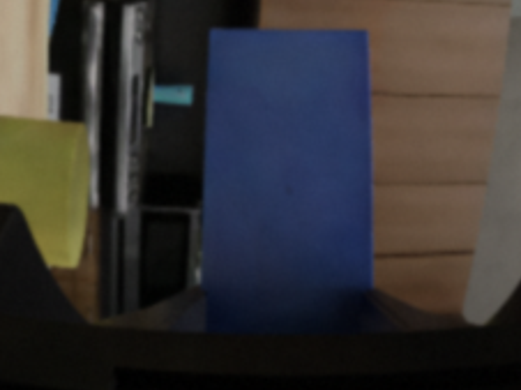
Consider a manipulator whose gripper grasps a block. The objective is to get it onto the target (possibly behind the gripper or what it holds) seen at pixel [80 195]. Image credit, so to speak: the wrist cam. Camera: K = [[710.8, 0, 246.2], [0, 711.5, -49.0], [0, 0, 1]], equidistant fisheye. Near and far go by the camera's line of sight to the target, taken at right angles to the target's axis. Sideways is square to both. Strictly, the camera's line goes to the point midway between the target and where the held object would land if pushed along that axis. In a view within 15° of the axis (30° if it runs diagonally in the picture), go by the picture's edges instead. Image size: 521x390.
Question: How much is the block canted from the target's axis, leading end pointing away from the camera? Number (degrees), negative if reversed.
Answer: 7.9

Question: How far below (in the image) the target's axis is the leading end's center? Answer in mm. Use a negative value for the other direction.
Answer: -0.1

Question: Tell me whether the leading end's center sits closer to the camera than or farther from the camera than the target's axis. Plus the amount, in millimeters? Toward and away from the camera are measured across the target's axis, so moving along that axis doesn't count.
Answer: Can't tell exactly from this view: somewhere between 8.0 mm closer and 10.0 mm farther. A closer look or another angle would help.

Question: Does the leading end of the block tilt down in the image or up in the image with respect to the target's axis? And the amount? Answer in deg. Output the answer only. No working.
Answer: down, 0.9 degrees

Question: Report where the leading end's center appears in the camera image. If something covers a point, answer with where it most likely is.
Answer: (217, 203)

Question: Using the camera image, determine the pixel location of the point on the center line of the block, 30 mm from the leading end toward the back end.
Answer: (331, 204)

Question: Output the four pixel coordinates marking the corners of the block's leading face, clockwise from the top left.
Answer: (207, 25), (230, 93), (225, 326), (196, 370)

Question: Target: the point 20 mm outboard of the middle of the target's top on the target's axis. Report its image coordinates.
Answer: (157, 201)

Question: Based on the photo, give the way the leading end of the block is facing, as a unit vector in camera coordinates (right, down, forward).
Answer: [-1.00, 0.00, 0.05]

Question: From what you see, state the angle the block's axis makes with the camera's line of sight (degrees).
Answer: 84.9 degrees

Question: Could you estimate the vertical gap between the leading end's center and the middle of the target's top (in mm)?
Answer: 35.8 mm

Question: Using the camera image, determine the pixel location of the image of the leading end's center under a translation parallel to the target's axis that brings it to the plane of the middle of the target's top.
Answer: (82, 195)
